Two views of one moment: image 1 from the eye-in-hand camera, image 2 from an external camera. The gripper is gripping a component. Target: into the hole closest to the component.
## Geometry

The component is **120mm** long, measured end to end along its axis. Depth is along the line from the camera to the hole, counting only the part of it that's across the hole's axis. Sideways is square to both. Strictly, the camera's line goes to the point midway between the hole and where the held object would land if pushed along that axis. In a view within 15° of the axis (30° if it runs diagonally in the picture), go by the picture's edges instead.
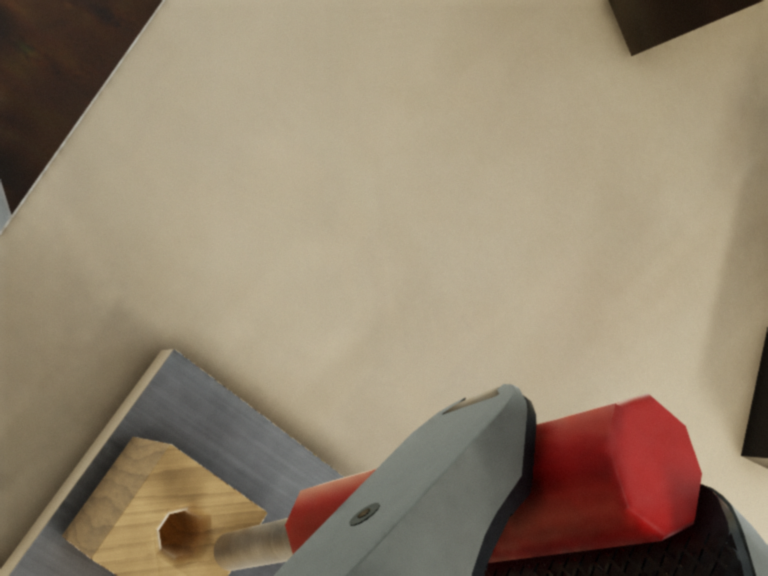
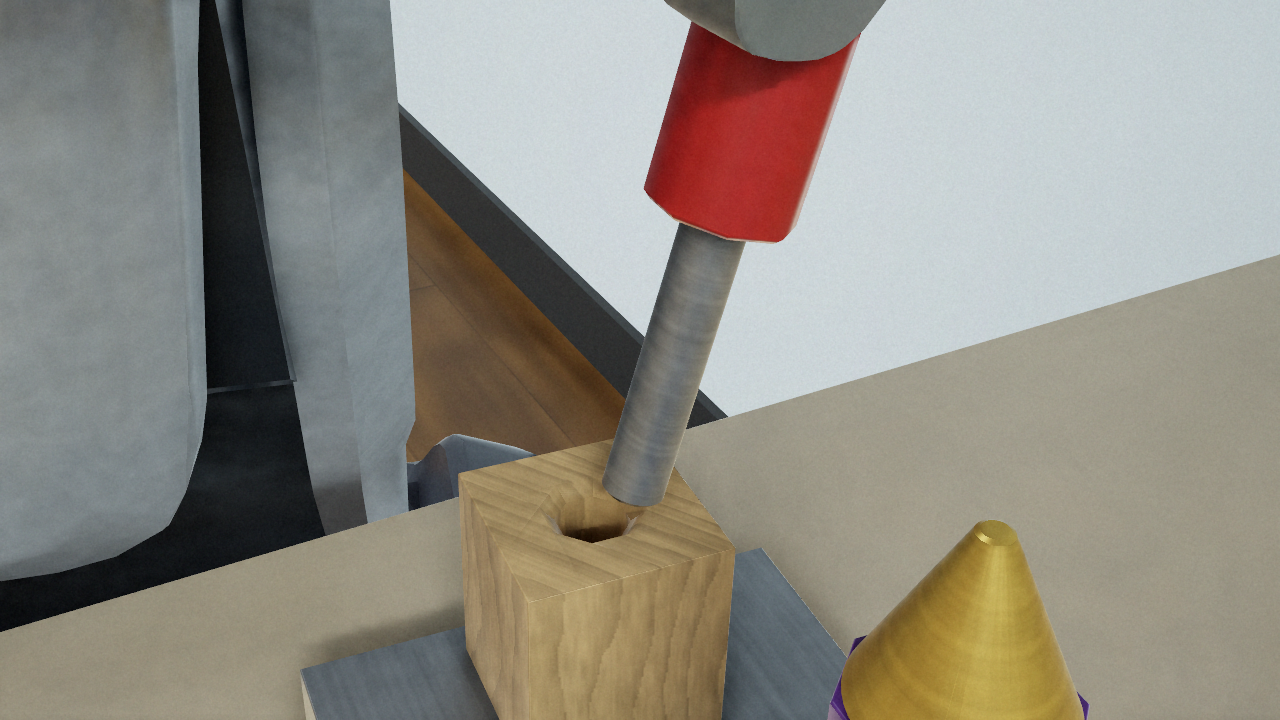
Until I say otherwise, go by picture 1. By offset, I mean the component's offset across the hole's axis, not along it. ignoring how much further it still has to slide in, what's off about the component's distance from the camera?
it's too far
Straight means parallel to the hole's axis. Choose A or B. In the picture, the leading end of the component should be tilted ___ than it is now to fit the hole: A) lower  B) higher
B
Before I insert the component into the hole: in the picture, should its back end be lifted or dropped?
Dropped
